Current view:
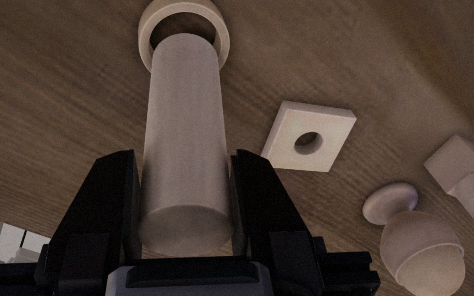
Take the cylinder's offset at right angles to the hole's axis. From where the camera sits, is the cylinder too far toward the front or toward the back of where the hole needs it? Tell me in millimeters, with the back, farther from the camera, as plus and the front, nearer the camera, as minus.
+4.6 mm
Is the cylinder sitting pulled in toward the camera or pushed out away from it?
Pushed out away from the camera, 4.6 mm.
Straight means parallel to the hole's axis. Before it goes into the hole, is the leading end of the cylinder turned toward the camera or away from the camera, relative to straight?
toward
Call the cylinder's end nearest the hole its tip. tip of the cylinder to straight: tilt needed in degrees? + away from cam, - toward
+5°
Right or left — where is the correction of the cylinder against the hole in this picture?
Right
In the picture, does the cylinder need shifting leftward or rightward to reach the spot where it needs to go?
It needs shifting rightward.
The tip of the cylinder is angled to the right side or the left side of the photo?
It is angled to the right side.
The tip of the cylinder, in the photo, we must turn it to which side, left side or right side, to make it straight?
left
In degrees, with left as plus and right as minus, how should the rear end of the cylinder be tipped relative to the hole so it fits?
-6°
